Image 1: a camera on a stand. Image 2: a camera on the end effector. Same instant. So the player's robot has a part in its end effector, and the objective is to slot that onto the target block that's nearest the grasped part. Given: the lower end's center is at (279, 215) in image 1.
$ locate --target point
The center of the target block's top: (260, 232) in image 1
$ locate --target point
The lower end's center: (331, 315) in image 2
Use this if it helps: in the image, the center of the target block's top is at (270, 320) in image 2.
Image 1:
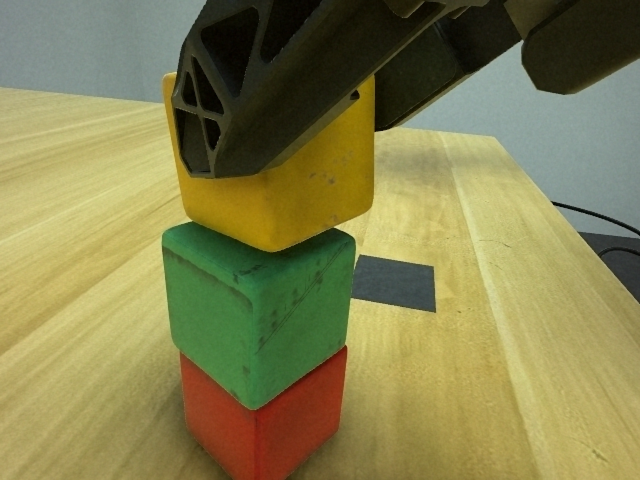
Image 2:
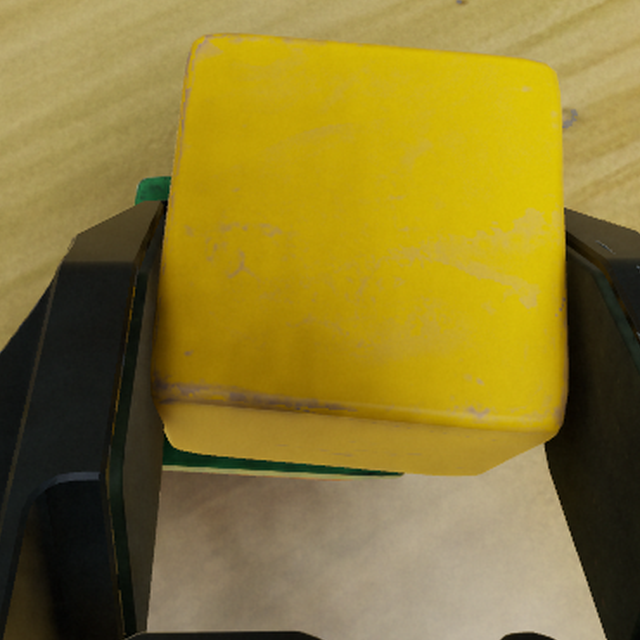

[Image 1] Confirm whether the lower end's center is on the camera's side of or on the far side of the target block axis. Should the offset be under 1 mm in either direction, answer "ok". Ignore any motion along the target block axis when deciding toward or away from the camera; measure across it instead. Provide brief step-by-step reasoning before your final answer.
Lower end at (279, 215), target block at (260, 232)
Gap along the axis ≈ 3.0 mm
Pushed straight on, it lands at (279, 224)
Its miss has a component of 8.2 px away from the camera
Scale that way ≈ 1.39 px/mm
Offset = 8.2 / 1.39 = 5.9 mm
So: far side
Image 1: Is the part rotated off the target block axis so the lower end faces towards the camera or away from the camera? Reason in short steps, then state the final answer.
If it were straight, the part would be seen about 68° from end-on
It's seen about 70° from end-on
Its rear end leans 70 - 68 = 2° away from the camera, so its lower end points towards the camera
So: towards
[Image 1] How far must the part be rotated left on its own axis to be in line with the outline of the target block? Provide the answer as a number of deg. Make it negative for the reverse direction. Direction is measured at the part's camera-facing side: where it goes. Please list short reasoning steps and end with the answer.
Across its lower end, its midline runs from (222, 236) to (326, 197)
Matched to the target block, that would run from (224, 237) to (324, 197)
So it's rolled about 2° left
So: -2
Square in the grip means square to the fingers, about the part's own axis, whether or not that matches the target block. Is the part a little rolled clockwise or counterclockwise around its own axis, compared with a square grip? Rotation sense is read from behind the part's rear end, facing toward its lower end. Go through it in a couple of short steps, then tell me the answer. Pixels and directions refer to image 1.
Across its lower end, its midline runs from (222, 236) to (326, 197)
Square in the fingers, that would run from (226, 238) to (322, 196)
So it's rolled about 6° clockwise
So: clockwise
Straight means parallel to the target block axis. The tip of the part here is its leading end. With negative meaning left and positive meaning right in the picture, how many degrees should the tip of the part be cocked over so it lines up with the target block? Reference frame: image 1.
-6°
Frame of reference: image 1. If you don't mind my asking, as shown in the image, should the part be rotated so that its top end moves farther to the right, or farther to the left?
Its top end should move 6° farther to the right.
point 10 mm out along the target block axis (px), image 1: (260, 199)
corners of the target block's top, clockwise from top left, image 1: (157, 228), (266, 198), (360, 235), (252, 284)
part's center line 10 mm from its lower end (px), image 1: (277, 182)
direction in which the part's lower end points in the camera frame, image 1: [0.04, 0.91, 0.40]
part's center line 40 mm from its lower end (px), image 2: (367, 214)
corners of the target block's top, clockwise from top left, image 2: (135, 170), (416, 188), (414, 479), (111, 463)
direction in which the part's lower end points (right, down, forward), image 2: [-0.01, 0.36, 0.93]
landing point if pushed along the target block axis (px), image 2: (328, 318)
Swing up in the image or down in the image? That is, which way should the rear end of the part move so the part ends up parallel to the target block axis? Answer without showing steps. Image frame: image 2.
down
